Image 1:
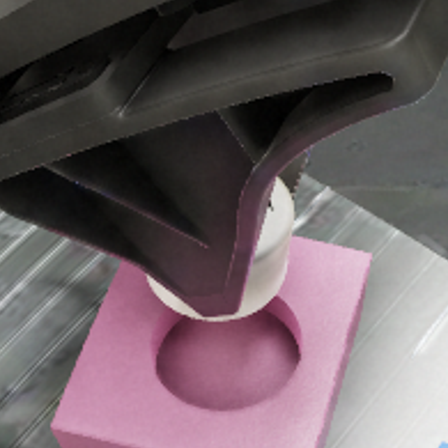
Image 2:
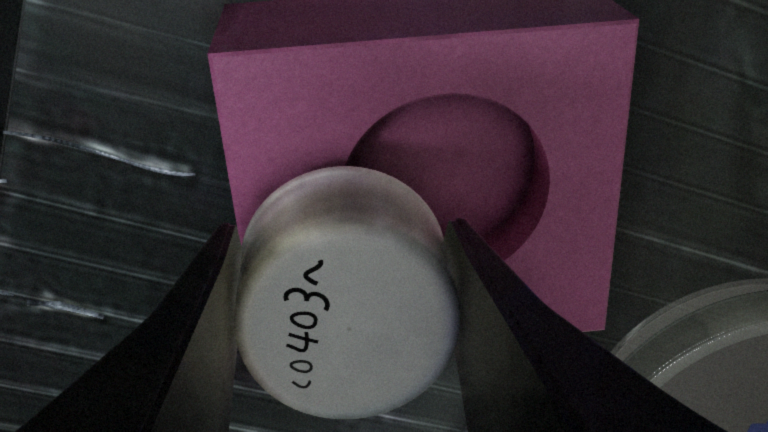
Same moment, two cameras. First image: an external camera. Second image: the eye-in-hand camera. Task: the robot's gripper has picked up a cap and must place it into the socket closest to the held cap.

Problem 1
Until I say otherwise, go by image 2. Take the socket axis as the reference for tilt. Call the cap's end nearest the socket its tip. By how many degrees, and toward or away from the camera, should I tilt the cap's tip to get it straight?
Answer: 6 degrees, toward the camera.

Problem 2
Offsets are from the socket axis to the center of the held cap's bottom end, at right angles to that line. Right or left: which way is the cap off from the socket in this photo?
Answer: It's off to the left.

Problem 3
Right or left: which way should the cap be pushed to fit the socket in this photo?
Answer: It should be pushed to the right.

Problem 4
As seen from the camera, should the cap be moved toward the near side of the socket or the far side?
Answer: near

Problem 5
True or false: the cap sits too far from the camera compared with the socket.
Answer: True
